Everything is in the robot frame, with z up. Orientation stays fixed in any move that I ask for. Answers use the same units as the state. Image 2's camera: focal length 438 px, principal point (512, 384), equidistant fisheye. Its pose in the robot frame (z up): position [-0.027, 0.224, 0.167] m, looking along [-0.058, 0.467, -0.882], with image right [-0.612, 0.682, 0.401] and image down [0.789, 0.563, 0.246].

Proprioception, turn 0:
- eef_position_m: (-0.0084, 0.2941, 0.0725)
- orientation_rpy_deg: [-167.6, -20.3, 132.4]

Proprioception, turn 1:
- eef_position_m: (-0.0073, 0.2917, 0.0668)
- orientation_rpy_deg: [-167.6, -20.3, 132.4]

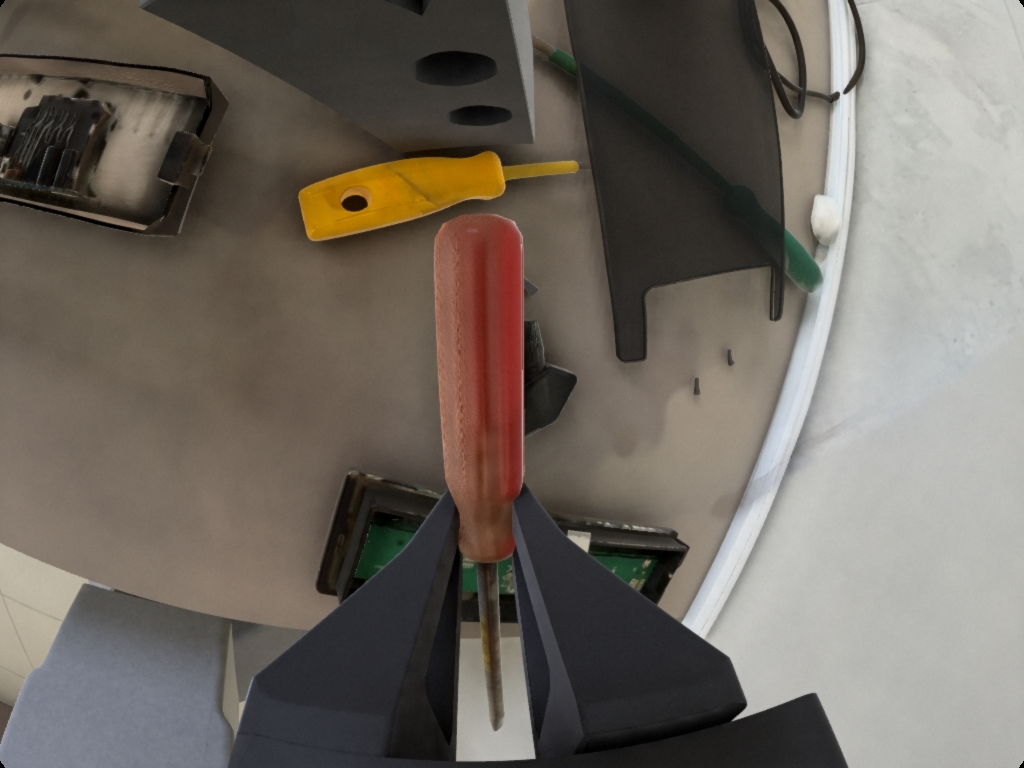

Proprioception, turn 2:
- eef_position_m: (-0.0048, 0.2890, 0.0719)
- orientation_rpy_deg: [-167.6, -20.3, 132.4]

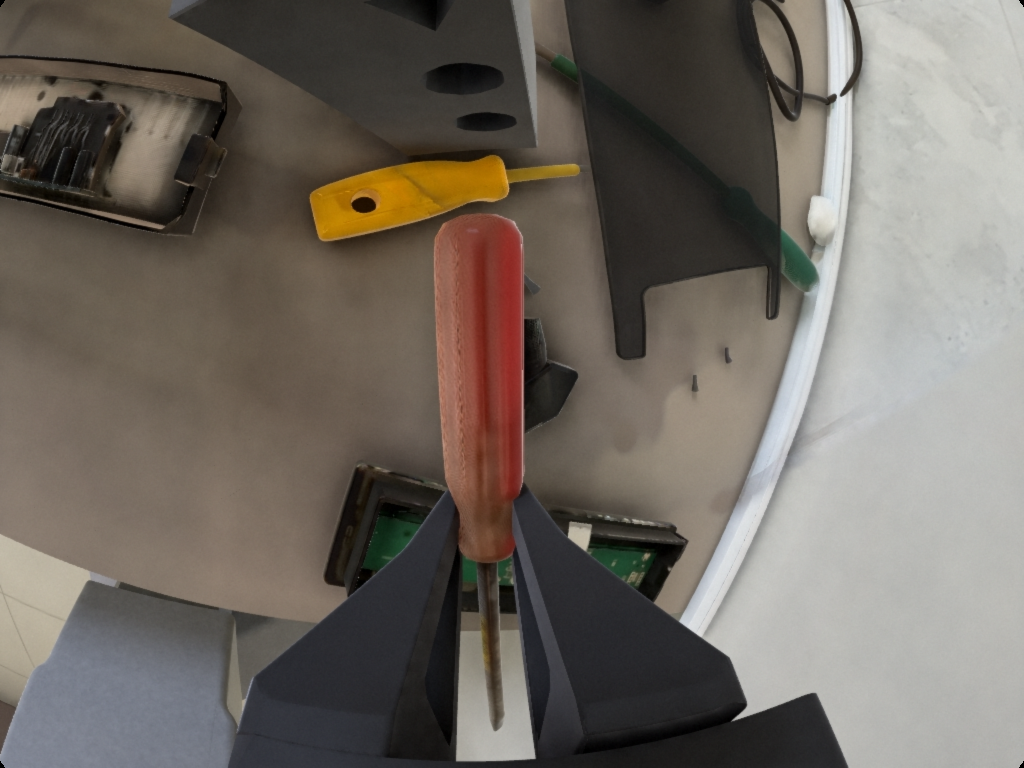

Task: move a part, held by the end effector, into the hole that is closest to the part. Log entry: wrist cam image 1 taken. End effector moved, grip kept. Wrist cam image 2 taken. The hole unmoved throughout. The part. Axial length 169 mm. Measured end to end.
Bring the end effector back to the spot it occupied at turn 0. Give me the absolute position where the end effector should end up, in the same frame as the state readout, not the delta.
(-0.0084, 0.2941, 0.0725)
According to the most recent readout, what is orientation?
[-167.6, -20.3, 132.4]
